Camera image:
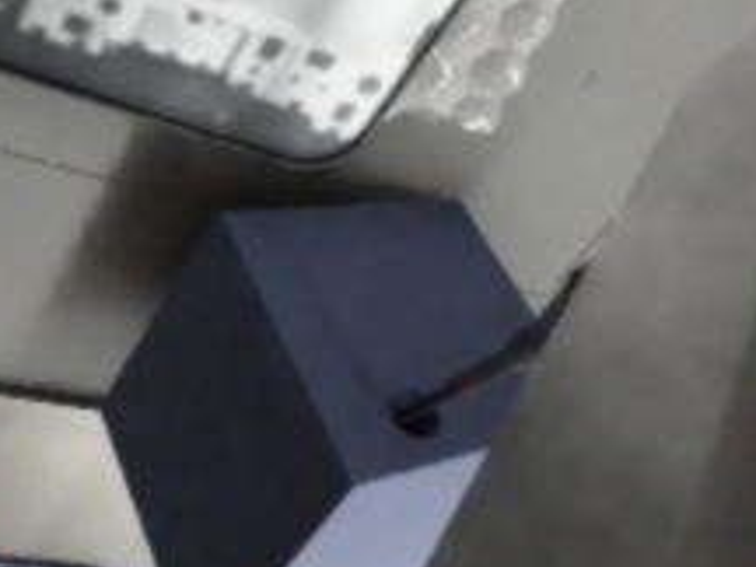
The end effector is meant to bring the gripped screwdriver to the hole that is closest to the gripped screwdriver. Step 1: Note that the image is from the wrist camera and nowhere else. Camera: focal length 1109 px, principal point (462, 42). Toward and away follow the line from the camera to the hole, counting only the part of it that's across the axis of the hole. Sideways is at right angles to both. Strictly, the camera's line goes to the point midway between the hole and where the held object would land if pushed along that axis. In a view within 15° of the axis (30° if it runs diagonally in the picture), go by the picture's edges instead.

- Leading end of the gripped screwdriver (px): (395, 420)
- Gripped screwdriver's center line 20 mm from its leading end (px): (471, 378)
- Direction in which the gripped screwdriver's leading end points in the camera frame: [-0.51, 0.50, 0.70]
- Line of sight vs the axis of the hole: 47 degrees
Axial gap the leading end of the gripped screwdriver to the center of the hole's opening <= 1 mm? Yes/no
Yes
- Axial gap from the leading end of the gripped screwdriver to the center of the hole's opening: 0.3 mm
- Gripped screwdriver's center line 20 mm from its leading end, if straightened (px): (471, 328)
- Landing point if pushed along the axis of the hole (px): (394, 421)
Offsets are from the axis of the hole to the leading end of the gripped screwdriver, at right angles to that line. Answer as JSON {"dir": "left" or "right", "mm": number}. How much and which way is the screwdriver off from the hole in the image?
{"dir": "left", "mm": 1.1}
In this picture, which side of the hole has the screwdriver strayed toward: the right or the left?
It has strayed toward the left.
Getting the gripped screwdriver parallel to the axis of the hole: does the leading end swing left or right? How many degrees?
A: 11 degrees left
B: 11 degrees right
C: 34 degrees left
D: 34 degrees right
B
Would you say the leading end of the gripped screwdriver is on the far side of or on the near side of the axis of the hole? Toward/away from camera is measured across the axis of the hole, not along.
Near side
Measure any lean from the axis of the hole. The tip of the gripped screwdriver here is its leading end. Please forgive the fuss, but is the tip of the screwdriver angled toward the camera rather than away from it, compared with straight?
No
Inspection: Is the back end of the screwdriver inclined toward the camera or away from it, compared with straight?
The back end is inclined 17° toward the camera.
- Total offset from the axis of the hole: 4.1 mm
